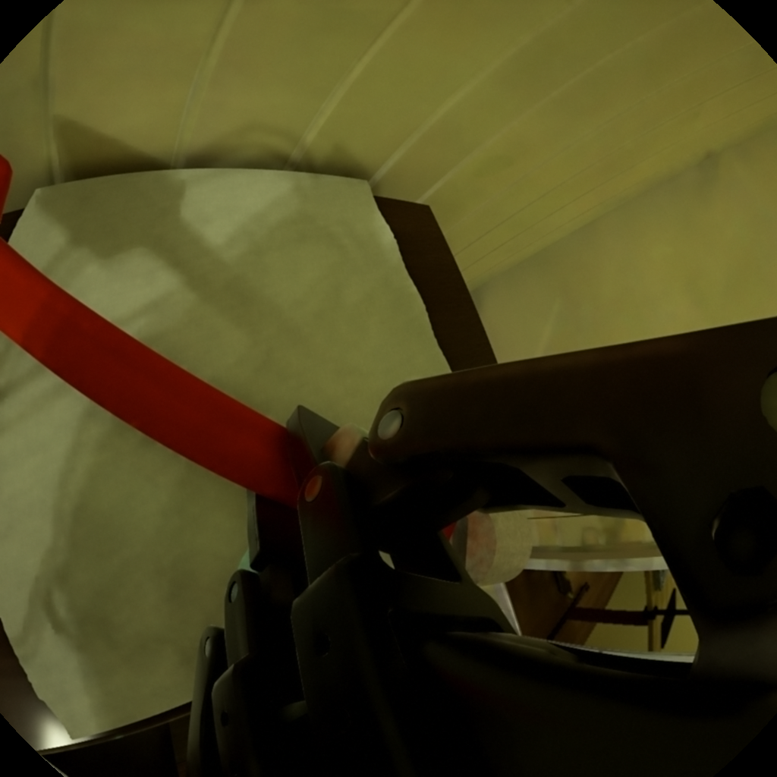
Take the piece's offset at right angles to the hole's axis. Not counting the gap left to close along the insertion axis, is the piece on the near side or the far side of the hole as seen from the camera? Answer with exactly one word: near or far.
far
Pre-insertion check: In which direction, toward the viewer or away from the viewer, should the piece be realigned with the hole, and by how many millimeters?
Toward the viewer, 4 mm
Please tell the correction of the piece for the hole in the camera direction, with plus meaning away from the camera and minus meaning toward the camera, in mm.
-4 mm
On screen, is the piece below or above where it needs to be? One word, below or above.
above
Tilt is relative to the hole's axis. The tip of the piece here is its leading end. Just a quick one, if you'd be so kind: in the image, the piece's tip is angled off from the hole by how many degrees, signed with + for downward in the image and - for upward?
+12°
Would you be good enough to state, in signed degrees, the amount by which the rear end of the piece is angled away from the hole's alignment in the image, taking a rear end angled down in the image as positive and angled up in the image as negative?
-12°
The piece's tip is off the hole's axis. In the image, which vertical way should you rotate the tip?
Up
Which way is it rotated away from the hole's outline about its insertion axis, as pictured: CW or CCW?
CW
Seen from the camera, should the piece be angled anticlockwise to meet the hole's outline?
Yes
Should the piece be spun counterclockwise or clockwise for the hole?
Counterclockwise
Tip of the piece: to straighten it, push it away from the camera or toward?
Toward
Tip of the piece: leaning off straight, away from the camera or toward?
Away
